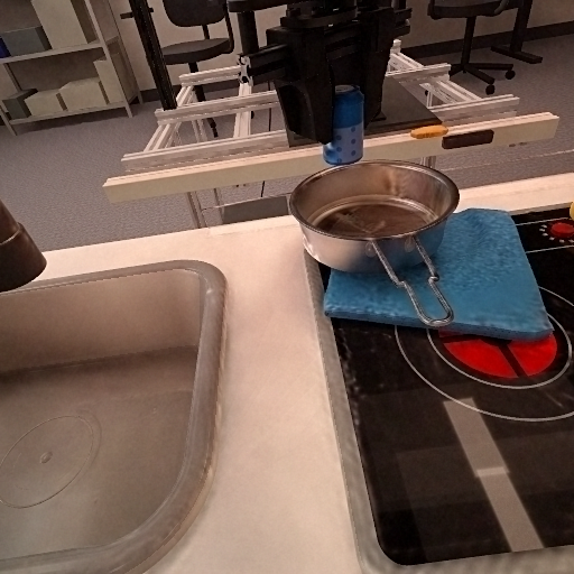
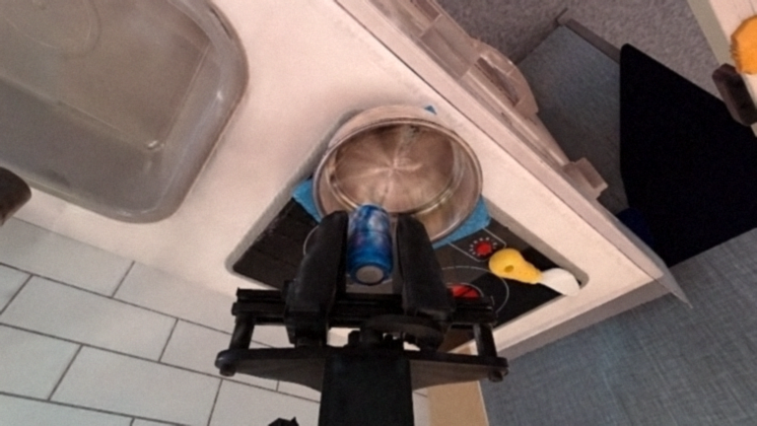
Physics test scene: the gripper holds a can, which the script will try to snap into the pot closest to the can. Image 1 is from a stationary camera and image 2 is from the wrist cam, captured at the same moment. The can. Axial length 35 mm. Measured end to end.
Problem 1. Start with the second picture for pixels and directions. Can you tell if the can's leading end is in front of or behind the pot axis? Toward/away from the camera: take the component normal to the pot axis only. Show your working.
The second picture: leading end at (369, 219), pot at (397, 195)
The first picture: leading end at (343, 157), pot at (369, 193)
Let g be the gap along the axis, d the offset away from the second picture's camera, and s the offset to the right in the second picture
s ≈ -15.3 mm
In the second picture it looks 10.7 mm out along the axis: 0.65 g + 0.76 d + 0.04 s = 10.7
In the first picture it looks 19.3 mm out along the axis: 0.89 g - 0.26 d + 0.38 s = 19.3
Solving: g = 26.1 mm, d = -7.4 mm
Answer: in front
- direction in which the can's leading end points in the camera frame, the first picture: [0.12, 0.75, 0.65]
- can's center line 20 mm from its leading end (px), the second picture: (369, 249)
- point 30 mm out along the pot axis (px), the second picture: (400, 233)
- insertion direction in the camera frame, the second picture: [-0.02, -0.68, 0.73]
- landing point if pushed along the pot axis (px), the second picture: (369, 187)
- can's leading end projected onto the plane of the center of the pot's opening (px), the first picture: (344, 200)
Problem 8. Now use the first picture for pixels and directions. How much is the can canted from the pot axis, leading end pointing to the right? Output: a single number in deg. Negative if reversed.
0
